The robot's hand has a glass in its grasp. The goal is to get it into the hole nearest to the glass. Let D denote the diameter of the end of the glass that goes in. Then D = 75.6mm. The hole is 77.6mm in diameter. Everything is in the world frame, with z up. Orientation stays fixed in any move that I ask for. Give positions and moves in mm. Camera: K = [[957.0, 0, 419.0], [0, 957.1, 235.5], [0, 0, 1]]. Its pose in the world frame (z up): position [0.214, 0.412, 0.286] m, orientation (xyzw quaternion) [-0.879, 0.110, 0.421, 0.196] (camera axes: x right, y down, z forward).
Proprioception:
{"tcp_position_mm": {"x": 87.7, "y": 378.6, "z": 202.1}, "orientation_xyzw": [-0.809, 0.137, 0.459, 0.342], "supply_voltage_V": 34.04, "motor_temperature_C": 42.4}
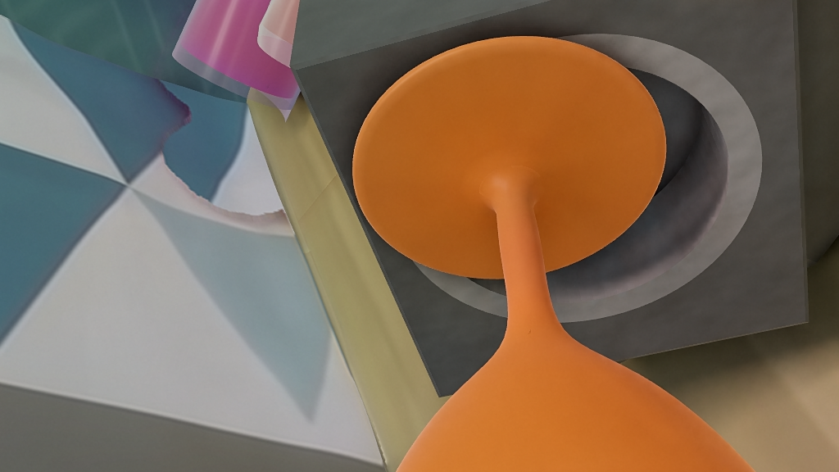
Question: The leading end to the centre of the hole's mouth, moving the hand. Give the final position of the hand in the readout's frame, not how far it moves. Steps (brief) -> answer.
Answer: Now at {"x": 87.7, "y": 378.6, "z": 202.1}
Move by {"x": 1.3, "y": -1.8, "z": -21.9}
x: 87.7 + 1.3 = 89.0
y: 378.6 - 1.8 = 376.8
z: 202.1 - 21.9 = 180.2
Answer: {"x": 89.0, "y": 376.8, "z": 180.2}
